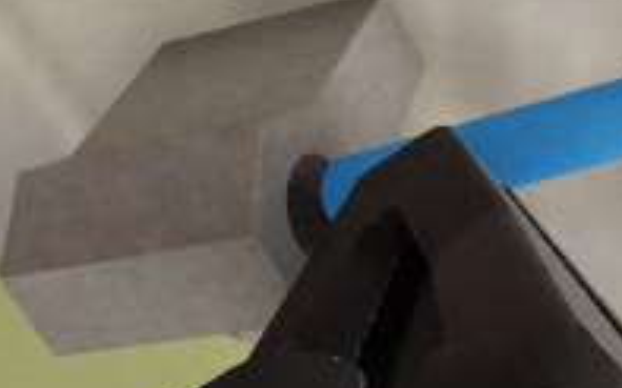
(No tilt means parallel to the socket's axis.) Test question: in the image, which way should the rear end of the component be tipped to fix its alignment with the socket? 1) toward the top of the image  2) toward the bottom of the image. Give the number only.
2
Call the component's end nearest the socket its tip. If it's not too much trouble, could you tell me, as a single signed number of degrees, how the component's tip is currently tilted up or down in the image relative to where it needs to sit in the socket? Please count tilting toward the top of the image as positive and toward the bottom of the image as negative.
-3.9°
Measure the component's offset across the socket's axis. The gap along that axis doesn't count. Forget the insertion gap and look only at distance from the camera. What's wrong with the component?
Too far from the camera.
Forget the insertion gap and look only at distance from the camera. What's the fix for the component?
Move it toward the camera.
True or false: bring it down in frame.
True
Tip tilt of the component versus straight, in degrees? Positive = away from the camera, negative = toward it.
+9.3°
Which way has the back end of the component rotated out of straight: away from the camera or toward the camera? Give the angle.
Toward the camera, 9.3°
